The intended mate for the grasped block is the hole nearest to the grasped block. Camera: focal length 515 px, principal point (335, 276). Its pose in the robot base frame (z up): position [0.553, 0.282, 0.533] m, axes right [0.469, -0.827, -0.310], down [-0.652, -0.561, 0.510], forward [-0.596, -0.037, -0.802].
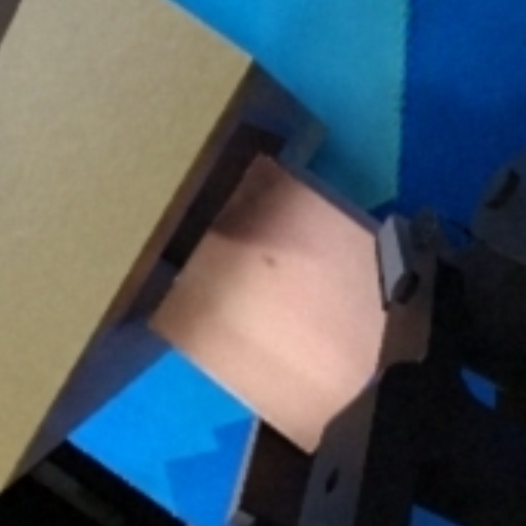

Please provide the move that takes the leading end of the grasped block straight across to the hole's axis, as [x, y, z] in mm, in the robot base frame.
[7.2, 0.0, 8.6]

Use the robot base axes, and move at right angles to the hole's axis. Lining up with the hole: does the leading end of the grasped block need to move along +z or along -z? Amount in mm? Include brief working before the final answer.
Move down in the image ≈ -0.2 mm, along [-0.78, 0.00, 0.63]
Move farther from the camera ≈ -11.2 mm, along [-0.63, 0.00, -0.78]
z: -0.2 × 0.63 + -11.2 × -0.78 = 8.6 mm
=> 8.6 mm +z

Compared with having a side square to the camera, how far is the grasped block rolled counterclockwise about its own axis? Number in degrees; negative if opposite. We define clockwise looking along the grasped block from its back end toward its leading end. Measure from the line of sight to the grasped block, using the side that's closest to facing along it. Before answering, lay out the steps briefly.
Across its leading end, its midline runs from (190, 307) to (288, 161)
Square to the camera, that would run from (181, 309) to (292, 166)
So it's rolled about 14° counterclockwise
=> 14

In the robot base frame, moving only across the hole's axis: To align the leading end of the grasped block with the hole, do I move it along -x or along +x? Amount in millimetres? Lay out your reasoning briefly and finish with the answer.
Move down in the image ≈ -0.2 mm, along [-0.78, 0.00, 0.63]
Move farther from the camera ≈ -11.2 mm, along [-0.63, 0.00, -0.78]
x: -0.2 × -0.78 + -11.2 × -0.63 = 7.2 mm
=> 7.2 mm +x

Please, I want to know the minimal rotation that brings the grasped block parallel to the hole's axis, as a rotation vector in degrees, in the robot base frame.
[6, 0, -1]

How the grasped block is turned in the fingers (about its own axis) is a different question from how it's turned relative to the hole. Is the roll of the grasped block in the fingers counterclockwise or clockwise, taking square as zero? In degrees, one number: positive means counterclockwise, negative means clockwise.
-10

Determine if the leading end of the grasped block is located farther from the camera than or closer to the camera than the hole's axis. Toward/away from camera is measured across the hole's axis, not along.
Farther

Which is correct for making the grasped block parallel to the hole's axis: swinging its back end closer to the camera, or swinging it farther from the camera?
Farther

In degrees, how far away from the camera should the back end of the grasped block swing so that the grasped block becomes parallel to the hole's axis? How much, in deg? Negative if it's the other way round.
5

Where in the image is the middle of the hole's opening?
(214, 220)

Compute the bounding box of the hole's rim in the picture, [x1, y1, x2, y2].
[114, 120, 288, 332]

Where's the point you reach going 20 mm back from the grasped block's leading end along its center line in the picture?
(296, 281)

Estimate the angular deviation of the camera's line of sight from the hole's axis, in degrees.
78

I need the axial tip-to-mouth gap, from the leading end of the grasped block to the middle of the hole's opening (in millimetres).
5.1

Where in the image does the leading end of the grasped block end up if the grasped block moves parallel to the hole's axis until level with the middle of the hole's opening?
(221, 226)
